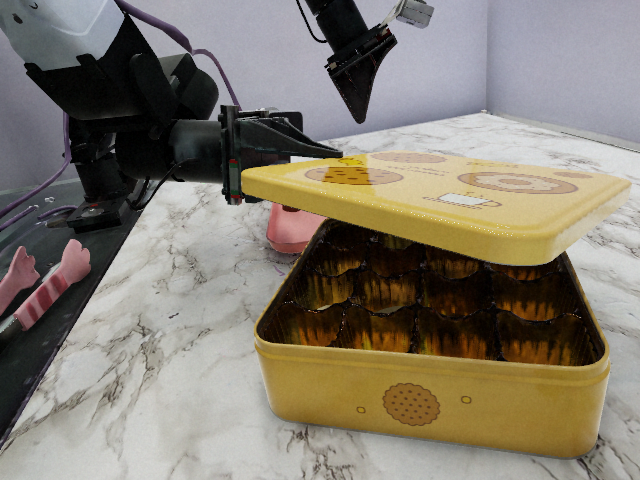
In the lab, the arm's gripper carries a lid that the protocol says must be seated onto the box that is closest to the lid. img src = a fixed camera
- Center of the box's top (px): (420, 264)
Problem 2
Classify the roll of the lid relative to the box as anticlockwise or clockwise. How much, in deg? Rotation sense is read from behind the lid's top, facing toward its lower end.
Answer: 27 degrees clockwise
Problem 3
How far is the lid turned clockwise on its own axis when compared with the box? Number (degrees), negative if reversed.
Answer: 27
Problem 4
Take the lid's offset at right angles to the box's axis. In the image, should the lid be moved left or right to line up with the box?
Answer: Left
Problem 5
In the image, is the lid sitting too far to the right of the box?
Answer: Yes
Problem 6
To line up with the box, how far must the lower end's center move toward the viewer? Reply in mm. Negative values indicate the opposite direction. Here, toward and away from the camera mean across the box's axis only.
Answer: 11.0
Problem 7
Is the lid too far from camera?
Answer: Yes
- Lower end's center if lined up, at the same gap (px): (417, 201)
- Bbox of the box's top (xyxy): [240, 209, 624, 373]
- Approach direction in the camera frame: [0.14, 0.89, 0.43]
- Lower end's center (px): (433, 193)
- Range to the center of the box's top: 29.5 cm
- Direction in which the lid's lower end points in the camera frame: [-0.02, 0.95, 0.32]
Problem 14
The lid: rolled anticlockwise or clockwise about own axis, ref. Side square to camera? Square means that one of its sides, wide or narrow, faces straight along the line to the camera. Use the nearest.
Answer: Clockwise
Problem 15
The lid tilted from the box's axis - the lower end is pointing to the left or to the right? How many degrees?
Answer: 8 degrees left
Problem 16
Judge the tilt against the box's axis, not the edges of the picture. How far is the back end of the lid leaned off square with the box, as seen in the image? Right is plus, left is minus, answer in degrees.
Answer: 8°
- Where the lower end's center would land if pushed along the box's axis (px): (435, 256)
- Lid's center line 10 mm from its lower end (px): (435, 178)
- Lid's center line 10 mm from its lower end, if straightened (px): (433, 179)
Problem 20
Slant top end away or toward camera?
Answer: toward
